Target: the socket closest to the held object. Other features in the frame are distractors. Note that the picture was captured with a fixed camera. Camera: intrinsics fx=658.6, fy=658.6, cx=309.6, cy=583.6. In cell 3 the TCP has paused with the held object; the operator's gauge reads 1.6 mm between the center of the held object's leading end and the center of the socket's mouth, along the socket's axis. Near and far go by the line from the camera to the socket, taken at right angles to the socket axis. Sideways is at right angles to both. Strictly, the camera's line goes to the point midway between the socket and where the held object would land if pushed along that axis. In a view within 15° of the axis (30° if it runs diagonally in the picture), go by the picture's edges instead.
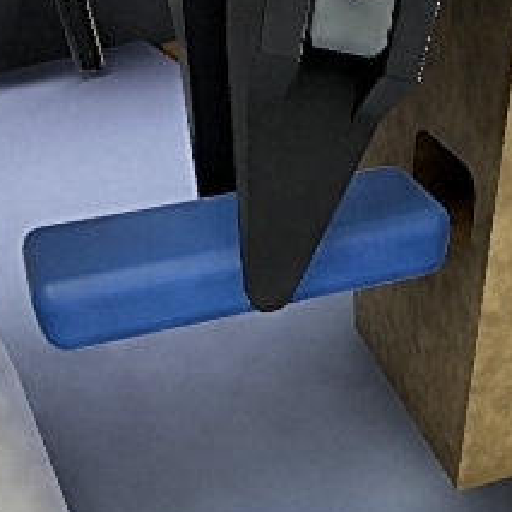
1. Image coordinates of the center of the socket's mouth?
(441, 191)

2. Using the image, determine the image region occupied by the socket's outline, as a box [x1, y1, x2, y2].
[412, 129, 474, 253]

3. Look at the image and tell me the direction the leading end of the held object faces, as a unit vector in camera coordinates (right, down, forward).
[0.94, -0.29, 0.20]

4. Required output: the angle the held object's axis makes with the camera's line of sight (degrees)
63

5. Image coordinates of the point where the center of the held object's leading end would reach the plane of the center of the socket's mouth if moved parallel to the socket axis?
(434, 213)

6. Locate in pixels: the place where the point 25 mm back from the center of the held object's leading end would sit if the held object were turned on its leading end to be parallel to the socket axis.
(289, 246)

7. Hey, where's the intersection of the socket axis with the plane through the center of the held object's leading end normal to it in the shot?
(432, 192)

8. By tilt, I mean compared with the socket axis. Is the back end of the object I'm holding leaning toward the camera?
Yes.

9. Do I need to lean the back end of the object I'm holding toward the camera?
No.

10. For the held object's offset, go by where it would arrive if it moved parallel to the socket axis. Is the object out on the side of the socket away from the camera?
Yes

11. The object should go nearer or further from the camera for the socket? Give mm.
Nearer, 4 mm.

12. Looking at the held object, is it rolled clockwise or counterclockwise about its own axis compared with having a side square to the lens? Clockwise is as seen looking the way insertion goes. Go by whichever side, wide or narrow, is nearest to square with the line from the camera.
Clockwise

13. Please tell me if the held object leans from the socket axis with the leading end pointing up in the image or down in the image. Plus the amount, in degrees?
1° down

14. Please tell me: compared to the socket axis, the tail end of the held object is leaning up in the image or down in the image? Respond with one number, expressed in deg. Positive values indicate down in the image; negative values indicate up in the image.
-1

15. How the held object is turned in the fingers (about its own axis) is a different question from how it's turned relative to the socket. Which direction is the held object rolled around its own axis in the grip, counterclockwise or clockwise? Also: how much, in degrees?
1° clockwise
